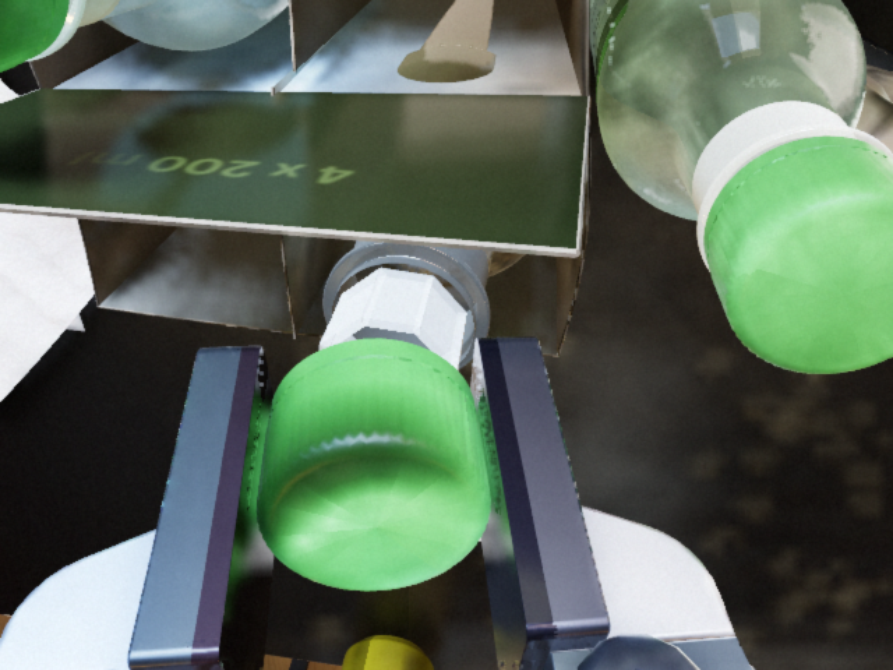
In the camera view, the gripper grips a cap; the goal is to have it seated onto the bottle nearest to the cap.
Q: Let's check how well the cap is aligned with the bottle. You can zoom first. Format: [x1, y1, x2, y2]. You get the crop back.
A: [210, 250, 530, 570]
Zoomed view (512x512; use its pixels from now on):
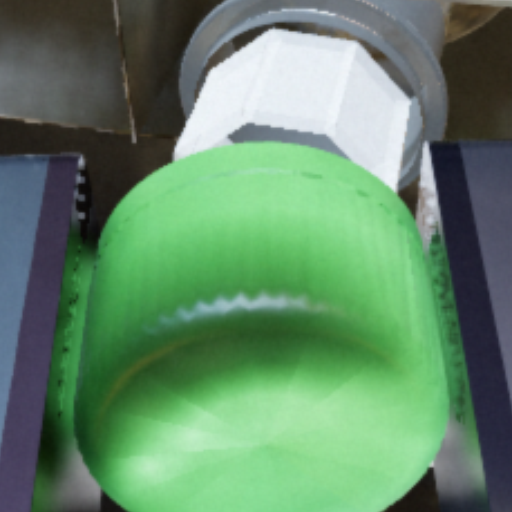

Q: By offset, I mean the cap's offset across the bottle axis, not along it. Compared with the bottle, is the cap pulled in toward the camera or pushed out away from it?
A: Pulled in

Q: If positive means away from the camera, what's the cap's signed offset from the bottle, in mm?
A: -1.6 mm

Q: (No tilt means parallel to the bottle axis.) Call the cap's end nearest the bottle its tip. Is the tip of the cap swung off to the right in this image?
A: No.

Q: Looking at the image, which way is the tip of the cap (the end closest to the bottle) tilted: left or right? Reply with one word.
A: left

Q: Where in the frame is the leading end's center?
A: (262, 271)

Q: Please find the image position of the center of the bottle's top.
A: (281, 205)

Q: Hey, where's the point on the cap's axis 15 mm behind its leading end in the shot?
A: (264, 420)

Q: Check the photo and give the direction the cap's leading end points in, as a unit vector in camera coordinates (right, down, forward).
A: [-0.09, -0.58, 0.81]

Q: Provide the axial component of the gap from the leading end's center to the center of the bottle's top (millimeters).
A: 10.2 mm

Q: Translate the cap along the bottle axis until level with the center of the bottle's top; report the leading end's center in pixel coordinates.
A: (287, 191)

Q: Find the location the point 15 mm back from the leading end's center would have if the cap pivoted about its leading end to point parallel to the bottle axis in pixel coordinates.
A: (216, 419)
